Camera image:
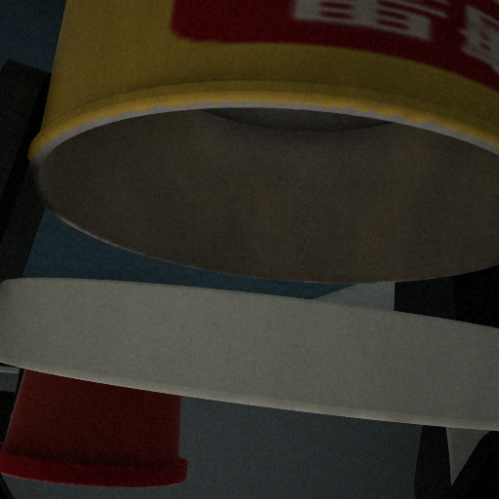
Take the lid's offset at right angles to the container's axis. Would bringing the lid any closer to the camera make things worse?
No
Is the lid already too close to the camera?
No
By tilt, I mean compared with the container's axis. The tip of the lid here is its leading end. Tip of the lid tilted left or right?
Right
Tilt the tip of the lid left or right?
Left
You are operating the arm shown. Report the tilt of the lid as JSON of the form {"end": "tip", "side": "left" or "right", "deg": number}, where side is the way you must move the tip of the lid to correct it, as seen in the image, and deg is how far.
{"end": "tip", "side": "left", "deg": 2}
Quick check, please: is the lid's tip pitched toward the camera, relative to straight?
Yes
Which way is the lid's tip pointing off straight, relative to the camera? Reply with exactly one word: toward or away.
toward
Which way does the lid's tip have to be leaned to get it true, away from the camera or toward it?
Away
